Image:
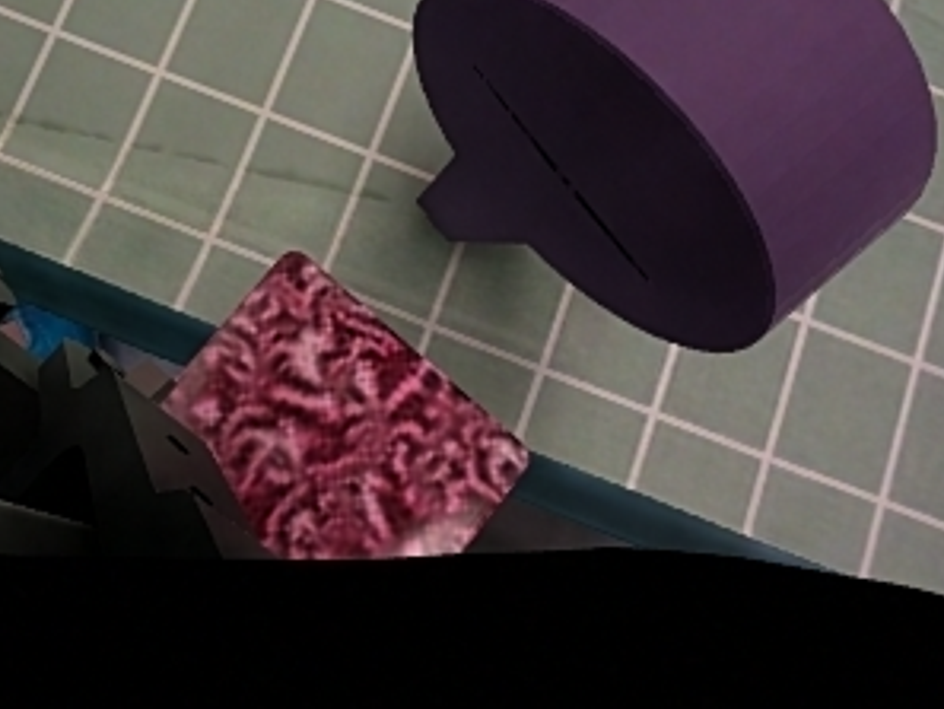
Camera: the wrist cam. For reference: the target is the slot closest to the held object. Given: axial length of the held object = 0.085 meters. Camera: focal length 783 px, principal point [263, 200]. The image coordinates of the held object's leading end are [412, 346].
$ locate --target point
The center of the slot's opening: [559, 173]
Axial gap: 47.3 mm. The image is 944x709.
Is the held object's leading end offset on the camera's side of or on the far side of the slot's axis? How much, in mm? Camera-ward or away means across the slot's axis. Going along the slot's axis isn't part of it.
camera's side, 13.5 mm

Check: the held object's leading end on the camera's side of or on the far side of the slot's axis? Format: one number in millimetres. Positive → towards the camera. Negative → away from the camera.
13.5

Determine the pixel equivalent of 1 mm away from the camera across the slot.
2.1

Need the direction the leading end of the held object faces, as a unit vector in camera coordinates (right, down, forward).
[0.65, -0.75, 0.12]

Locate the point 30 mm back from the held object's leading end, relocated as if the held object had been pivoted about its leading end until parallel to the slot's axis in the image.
[278, 455]

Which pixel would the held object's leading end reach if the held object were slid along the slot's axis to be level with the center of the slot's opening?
[611, 185]
